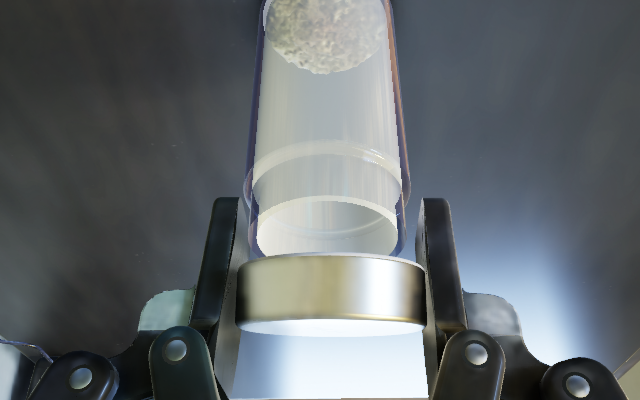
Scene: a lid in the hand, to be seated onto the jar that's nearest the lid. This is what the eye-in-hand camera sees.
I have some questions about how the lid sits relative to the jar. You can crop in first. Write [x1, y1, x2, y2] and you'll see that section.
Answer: [190, 50, 540, 400]
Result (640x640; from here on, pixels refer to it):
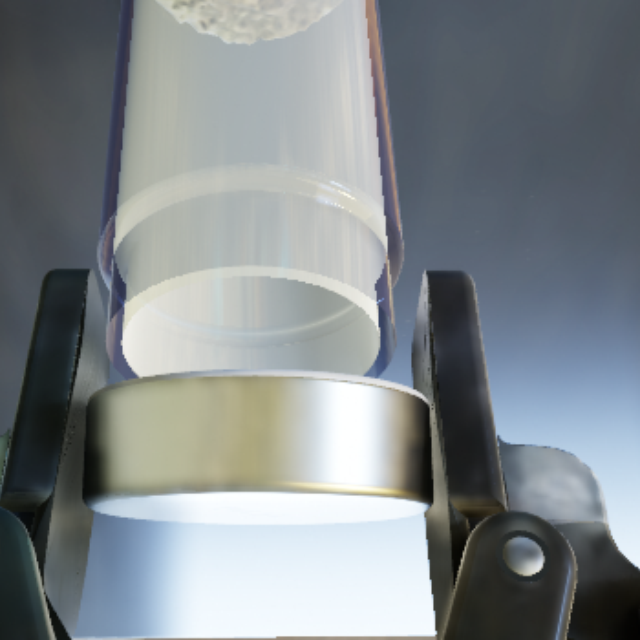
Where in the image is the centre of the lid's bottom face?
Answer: (257, 404)
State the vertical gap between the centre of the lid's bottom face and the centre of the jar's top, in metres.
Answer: 0.021 m
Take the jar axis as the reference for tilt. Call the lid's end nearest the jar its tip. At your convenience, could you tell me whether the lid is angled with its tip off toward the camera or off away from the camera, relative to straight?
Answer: Toward
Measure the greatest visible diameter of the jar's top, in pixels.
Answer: 296 px
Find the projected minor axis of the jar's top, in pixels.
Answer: 168 px
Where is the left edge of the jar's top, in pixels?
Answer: (101, 277)
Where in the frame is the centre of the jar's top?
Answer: (250, 276)
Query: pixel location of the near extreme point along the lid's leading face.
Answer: (257, 368)
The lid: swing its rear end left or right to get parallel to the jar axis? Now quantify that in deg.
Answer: Right, 0.6°
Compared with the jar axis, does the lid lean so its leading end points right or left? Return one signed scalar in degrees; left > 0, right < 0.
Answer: -0.6
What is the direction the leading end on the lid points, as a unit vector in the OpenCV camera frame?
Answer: [0.01, -0.95, 0.30]
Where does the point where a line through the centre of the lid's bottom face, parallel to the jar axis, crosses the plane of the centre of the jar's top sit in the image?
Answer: (256, 275)
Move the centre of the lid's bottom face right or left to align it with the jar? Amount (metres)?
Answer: Left, 0.001 m
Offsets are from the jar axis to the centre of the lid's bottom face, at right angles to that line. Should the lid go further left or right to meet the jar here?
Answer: left
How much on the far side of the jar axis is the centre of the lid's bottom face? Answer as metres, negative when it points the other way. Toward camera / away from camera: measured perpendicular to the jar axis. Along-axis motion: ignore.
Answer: 0.000
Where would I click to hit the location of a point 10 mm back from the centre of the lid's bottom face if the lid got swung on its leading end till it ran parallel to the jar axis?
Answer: (258, 475)
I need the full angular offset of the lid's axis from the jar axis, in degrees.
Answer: 17.4°
